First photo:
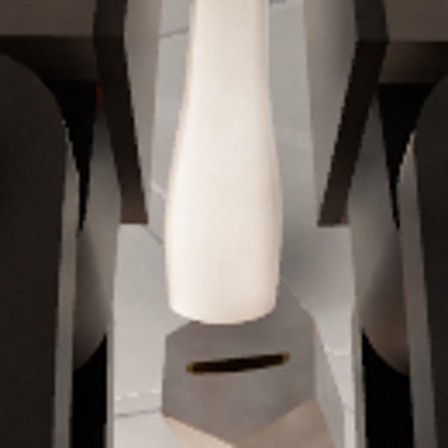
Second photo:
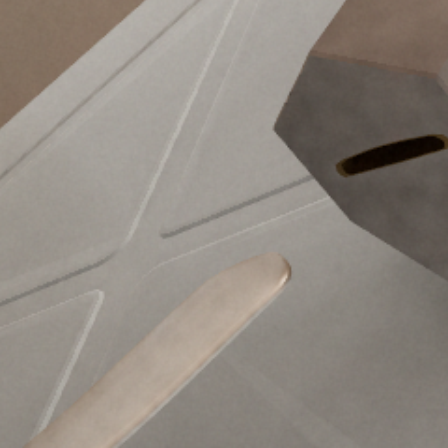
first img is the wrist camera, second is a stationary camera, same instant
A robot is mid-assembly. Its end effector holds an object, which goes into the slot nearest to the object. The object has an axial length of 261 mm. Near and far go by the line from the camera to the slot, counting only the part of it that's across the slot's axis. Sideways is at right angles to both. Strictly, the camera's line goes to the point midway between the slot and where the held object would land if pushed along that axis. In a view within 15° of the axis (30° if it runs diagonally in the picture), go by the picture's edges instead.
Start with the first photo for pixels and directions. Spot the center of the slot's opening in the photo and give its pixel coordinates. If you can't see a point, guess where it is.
(237, 364)
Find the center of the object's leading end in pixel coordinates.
(222, 320)
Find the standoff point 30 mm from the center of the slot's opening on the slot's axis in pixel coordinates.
(192, 269)
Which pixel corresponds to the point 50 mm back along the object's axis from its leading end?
(218, 144)
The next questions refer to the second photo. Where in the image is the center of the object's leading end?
(276, 256)
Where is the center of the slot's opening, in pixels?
(390, 154)
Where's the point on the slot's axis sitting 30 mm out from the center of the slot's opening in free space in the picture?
(275, 338)
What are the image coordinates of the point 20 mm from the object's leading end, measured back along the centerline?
(146, 372)
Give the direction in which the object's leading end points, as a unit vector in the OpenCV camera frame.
[0.62, -0.55, 0.56]
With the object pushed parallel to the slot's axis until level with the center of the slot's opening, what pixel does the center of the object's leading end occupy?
(355, 135)
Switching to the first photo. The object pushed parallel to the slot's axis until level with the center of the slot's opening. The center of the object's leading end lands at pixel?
(251, 382)
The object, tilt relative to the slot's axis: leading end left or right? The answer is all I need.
left
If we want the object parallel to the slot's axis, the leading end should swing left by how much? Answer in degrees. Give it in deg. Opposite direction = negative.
-9
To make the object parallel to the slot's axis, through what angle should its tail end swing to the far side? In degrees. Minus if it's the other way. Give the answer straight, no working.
14
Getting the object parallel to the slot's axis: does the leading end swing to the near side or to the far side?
near side
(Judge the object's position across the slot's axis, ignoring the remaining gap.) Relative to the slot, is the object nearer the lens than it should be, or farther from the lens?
Nearer
